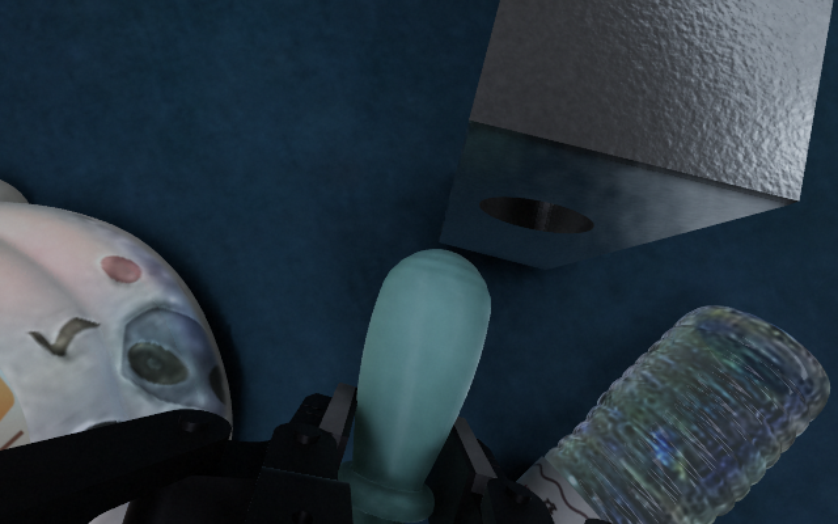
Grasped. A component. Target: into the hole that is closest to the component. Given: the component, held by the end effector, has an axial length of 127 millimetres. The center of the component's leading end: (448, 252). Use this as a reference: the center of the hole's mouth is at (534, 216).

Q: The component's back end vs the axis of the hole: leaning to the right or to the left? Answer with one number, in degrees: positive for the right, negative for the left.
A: 0

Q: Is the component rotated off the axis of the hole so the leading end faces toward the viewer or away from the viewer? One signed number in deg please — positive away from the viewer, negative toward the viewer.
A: 9

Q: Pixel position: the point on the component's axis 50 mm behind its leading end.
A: (402, 426)

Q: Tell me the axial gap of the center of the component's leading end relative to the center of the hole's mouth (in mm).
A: 16.9 mm

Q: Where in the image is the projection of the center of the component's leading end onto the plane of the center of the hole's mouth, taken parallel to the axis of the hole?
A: (462, 198)
